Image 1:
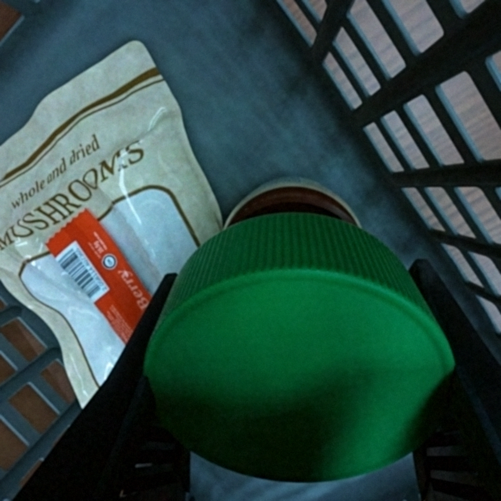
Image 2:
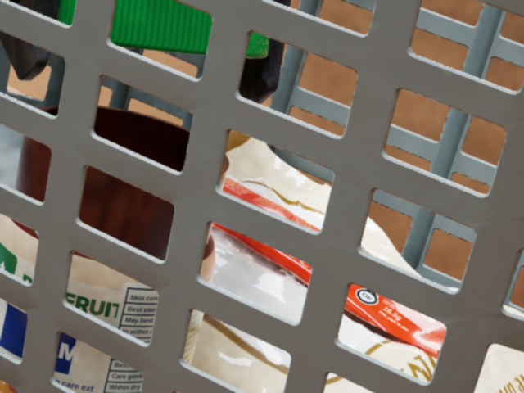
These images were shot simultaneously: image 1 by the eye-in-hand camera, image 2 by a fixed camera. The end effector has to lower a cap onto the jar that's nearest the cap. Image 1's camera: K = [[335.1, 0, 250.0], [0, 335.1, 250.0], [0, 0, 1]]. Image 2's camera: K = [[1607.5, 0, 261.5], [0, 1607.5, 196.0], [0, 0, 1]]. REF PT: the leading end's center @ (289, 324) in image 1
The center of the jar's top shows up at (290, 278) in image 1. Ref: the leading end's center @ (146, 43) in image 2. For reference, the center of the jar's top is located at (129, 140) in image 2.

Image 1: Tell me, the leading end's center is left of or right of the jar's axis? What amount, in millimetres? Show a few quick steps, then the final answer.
Leading end at (289, 324), jar at (290, 278)
Gap along the axis ≈ 27.4 mm
Pushed straight on, it lands at (289, 289)
Its miss has a component of 1.7 px left
Scale that way ≈ 2.82 px/mm
Offset = 1.7 / 2.82 = 0.6 mm
Answer: left, 0.6 mm
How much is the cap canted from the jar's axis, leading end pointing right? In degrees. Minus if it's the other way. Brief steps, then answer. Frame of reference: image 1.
Leading end at (289, 324)
20 mm back along its center line: (292, 383)
If it were straight, that would be at (289, 365)
The difference has a component of 2.2 px right
At about 4.48 px/mm, that's 2.2 / 4.48 = 0.5 mm
Its tail end leans asin(0.5 / 20) = 1° that way, so its leading end points left
Answer: -1
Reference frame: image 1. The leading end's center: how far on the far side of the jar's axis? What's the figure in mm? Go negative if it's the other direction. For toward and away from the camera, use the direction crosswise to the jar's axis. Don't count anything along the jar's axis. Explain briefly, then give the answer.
Image 1: leading end at (289, 324), jar at (290, 278)
Image 2: leading end at (146, 43), jar at (129, 140)
Let g be the gap along the axis, d the offset away from image 1's camera, and s the offset to the right in image 1
s ≈ -0.6 mm
In image 1 it looks 12.8 mm out along the axis: 0.32 g + 0.95 d + 0.01 s = 12.8
In image 2 it looks 27.2 mm out along the axis: 0.95 g + 0.29 d - 0.12 s = 27.2
Solving: g = 27.2 mm, d = 4.3 mm
Answer: +4.3
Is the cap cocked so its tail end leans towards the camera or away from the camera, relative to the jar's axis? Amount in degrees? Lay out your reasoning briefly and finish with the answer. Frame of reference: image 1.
If it were straight, the cap would be seen about 26° from end-on
It's seen about 41° from end-on
Its tail end leans 41 - 26 = 15° away from the camera, so its leading end points towards the camera
Answer: away, 15°
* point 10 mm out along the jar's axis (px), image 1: (291, 288)
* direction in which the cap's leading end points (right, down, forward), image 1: [0.07, -0.47, 0.88]
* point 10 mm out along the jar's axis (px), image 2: (136, 107)
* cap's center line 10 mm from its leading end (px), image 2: (150, 8)
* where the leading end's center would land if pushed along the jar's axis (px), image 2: (126, 134)
